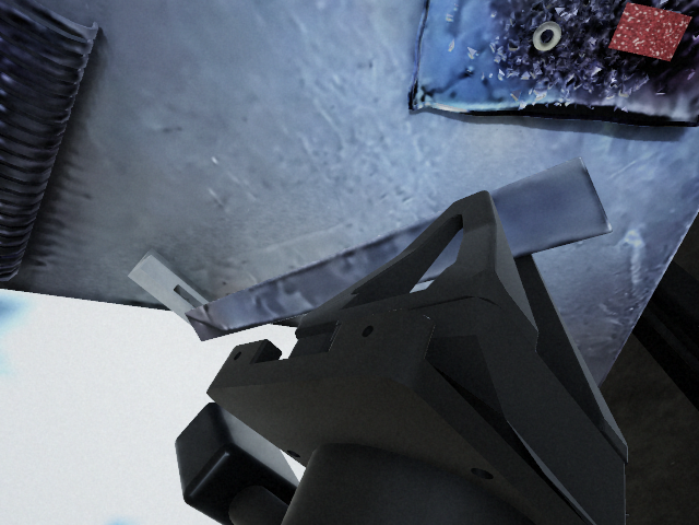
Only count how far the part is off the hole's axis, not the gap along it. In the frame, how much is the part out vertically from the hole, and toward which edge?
21.3 mm, toward the bottom edge

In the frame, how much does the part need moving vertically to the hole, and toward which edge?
21.3 mm, toward the top edge

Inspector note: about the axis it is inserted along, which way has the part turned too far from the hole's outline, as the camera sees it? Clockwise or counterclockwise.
clockwise

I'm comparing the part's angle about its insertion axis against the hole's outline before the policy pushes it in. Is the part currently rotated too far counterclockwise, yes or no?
No.

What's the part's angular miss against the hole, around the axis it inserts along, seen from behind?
21 degrees clockwise

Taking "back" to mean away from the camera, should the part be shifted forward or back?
back

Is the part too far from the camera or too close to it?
Too close to the camera, by 7.3 mm.
